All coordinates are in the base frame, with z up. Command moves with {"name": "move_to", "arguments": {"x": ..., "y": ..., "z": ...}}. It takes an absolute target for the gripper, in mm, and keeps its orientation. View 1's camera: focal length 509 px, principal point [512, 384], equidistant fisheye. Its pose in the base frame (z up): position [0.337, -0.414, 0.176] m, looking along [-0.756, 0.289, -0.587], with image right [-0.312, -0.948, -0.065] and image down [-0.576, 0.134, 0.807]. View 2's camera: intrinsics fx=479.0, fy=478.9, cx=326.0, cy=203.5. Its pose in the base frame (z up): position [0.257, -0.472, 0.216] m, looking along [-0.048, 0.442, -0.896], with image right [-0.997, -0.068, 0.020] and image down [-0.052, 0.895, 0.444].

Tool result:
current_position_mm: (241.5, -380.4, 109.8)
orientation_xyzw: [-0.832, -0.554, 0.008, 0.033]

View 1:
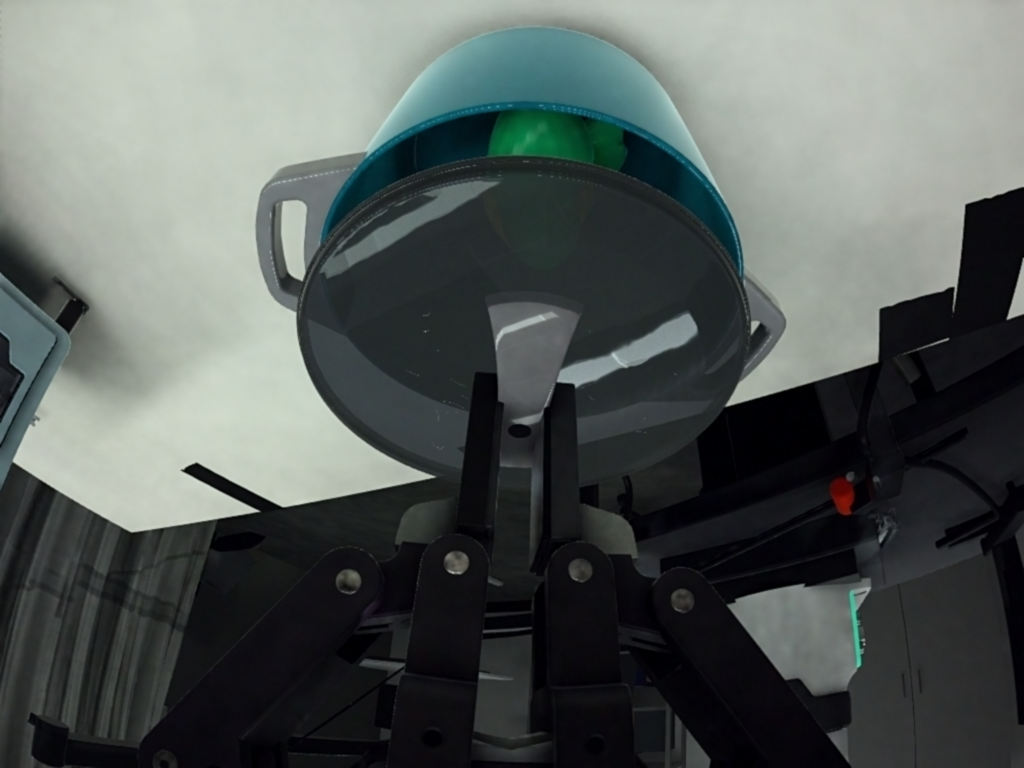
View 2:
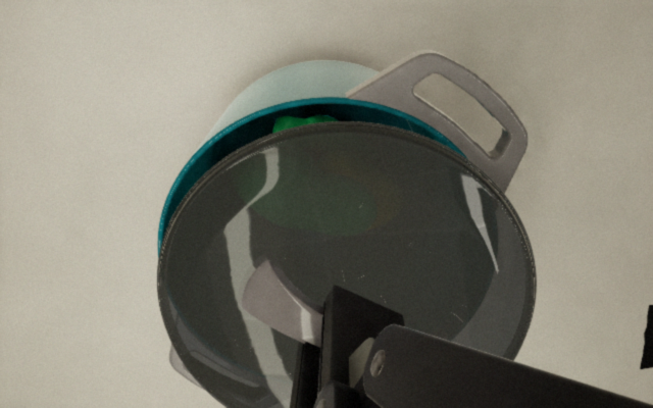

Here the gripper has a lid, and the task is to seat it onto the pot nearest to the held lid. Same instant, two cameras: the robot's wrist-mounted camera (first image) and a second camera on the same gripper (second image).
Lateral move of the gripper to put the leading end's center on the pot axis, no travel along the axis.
{"name": "move_to", "arguments": {"x": 245.8, "y": -382.5, "z": 109.8}}
